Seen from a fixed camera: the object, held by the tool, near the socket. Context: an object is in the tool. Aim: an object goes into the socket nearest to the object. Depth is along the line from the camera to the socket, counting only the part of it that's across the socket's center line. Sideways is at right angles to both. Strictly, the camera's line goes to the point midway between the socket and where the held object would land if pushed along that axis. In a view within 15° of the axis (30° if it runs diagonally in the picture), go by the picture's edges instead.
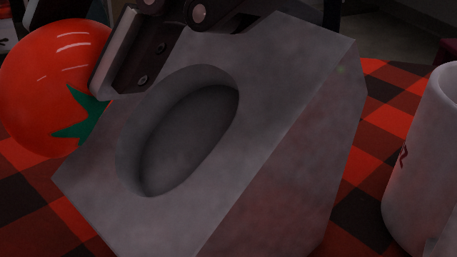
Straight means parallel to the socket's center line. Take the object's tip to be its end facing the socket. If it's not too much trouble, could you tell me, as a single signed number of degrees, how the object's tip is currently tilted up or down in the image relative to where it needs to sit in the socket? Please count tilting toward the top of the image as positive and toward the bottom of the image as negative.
+14°
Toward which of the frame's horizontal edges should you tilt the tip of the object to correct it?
Toward the bottom edge
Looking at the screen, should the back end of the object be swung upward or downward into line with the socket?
upward
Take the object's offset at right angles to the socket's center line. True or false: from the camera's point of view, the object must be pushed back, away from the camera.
False
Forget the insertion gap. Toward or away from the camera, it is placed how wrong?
Too far away from the camera
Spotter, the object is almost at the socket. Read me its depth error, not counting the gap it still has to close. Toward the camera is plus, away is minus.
-38.3 mm
